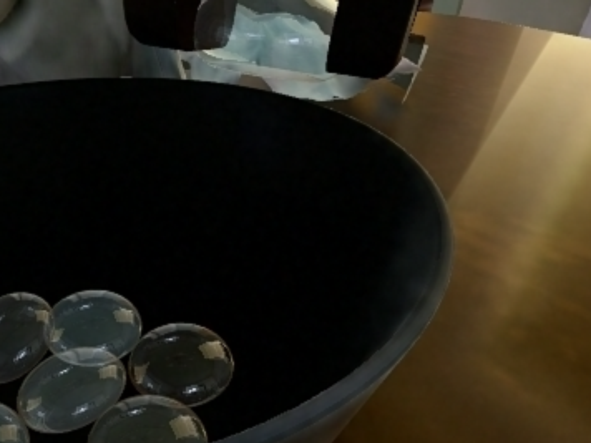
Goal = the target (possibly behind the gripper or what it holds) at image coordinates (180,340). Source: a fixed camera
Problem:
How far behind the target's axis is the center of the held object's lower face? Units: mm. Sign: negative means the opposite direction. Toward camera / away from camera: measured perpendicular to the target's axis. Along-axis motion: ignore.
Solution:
1
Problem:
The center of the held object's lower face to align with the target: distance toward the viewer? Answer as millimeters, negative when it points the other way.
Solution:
1
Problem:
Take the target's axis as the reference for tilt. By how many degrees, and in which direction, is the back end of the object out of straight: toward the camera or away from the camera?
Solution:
10°, away from the camera
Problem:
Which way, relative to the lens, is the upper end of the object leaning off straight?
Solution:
Away from the lens
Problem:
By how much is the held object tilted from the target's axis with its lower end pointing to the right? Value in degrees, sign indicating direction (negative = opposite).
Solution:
-7
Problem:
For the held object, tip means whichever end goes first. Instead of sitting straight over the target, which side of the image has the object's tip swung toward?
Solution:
Left
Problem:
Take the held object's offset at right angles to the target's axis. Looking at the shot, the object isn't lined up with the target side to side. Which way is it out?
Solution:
Right
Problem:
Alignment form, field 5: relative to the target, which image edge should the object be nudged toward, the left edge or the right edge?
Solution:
Left edge
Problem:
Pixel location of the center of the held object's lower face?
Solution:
x=266, y=71
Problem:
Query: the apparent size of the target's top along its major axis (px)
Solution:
65
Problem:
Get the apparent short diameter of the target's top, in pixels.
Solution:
43
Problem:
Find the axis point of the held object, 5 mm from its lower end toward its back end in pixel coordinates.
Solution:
x=275, y=20
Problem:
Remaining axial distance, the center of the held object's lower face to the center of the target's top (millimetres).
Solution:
41 mm
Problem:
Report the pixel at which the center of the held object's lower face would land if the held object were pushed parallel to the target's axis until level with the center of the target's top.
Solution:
x=243, y=337
